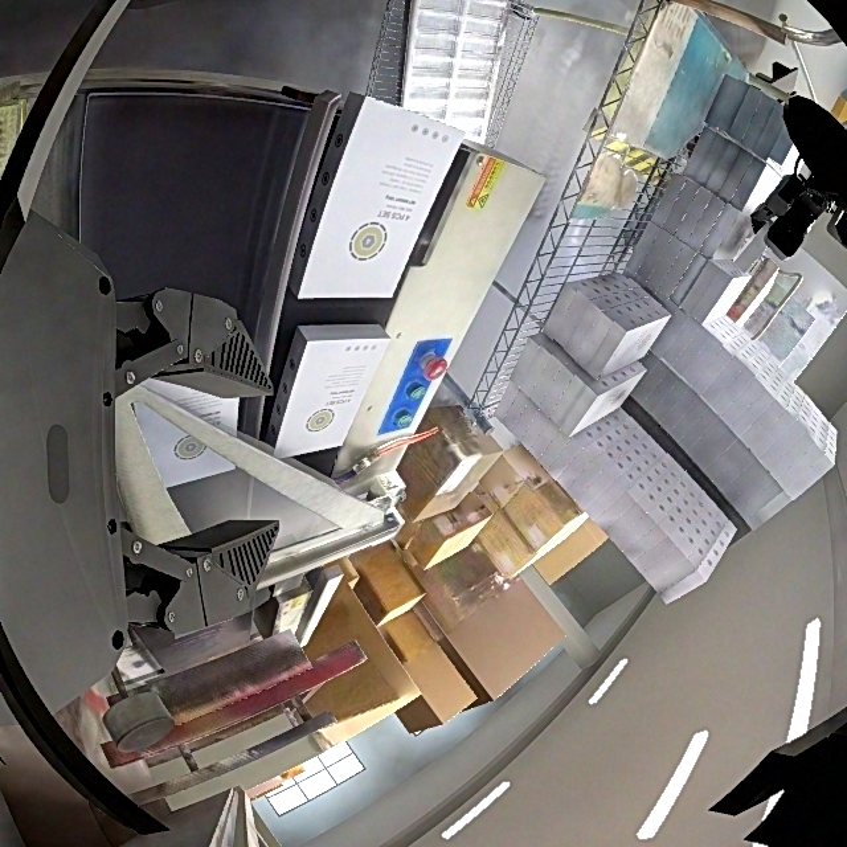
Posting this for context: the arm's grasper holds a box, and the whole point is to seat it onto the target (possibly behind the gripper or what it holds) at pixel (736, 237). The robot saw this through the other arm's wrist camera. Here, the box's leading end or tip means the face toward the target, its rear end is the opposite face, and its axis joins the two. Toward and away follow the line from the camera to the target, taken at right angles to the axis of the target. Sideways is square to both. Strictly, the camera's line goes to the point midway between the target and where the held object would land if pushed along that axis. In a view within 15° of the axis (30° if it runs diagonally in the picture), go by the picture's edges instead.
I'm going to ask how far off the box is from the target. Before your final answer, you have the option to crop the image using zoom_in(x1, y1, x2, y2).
zoom_in(660, 180, 800, 320)
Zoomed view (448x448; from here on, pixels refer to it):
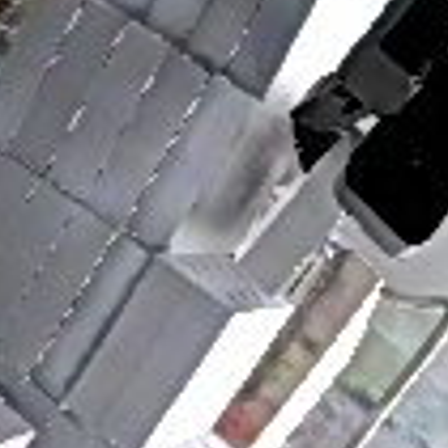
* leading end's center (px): (288,193)
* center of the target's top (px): (244,185)
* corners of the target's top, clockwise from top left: (254,99), (312,125), (234,254), (161,256)
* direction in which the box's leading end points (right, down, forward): [-0.66, -0.71, 0.23]
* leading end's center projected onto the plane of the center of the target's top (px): (254,166)
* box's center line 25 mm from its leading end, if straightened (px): (320,217)
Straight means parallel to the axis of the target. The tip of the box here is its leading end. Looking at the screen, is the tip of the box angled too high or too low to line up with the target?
Too high
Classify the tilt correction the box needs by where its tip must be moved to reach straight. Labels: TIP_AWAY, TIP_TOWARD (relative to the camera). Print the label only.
TIP_AWAY
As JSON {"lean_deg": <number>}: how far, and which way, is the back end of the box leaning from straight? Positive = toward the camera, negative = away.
{"lean_deg": -11.6}
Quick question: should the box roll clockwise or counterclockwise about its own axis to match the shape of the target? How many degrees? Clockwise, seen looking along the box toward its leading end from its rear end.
counterclockwise, 7.4 degrees
